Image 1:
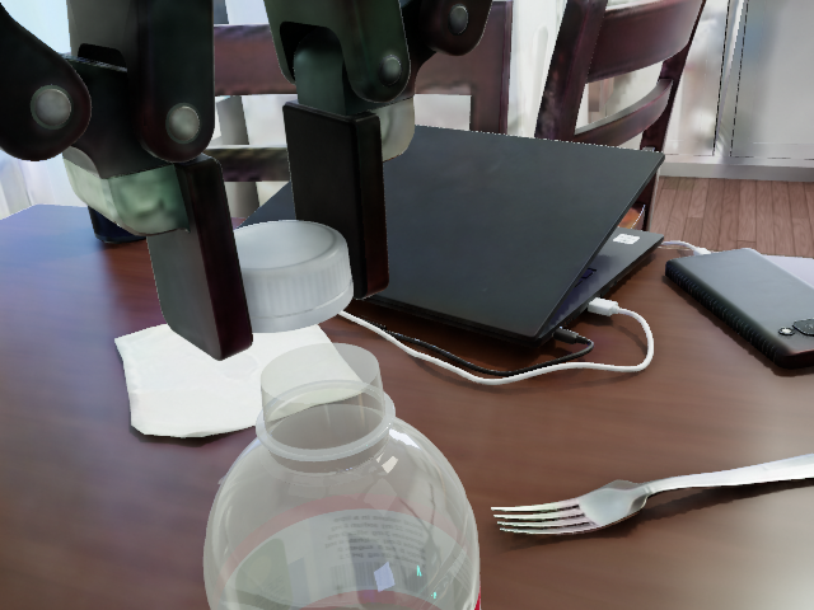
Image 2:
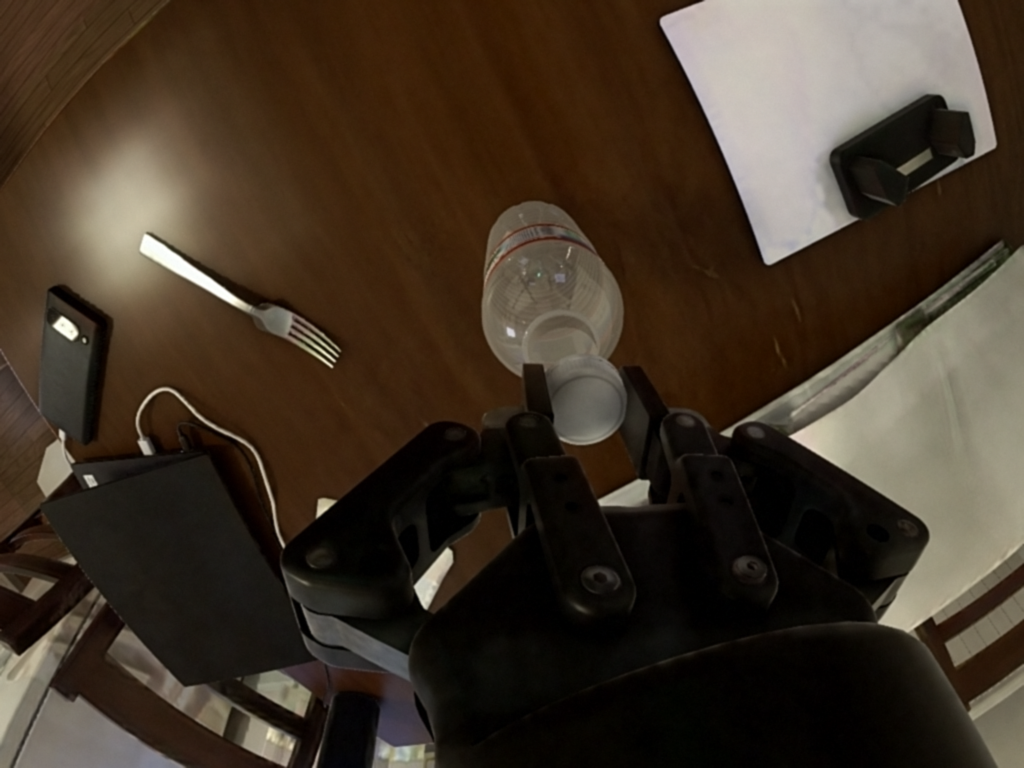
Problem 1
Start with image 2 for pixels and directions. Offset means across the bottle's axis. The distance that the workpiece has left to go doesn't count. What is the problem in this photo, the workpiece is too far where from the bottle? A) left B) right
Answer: B
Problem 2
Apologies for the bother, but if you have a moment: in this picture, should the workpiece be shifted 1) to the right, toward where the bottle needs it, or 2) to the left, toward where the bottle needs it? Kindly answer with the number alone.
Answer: 2
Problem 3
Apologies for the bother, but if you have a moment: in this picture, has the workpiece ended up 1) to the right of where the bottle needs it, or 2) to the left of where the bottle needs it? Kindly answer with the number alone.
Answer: 1
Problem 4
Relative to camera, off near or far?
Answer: Far
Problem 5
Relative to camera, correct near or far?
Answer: Near
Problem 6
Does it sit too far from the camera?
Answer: Yes.
